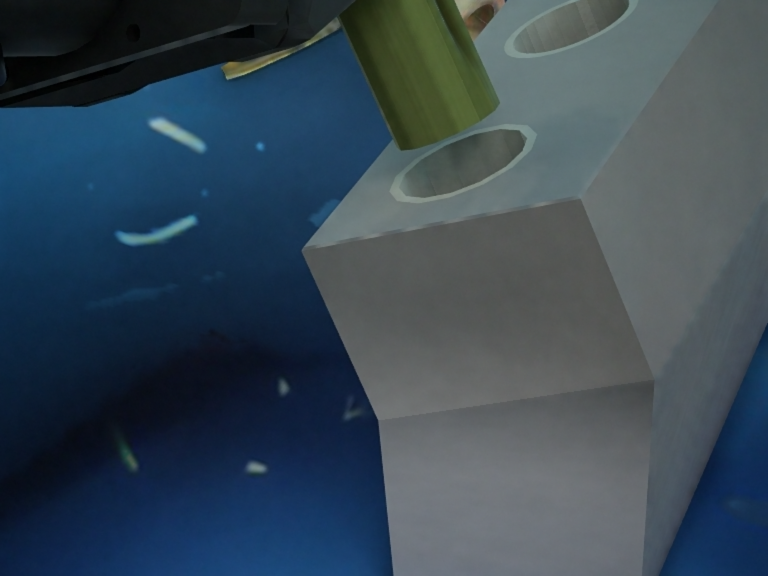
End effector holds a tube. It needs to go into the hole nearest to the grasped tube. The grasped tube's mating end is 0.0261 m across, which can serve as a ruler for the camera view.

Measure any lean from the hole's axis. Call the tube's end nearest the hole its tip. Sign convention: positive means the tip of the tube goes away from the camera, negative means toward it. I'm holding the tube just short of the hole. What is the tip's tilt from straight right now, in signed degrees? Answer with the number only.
-8
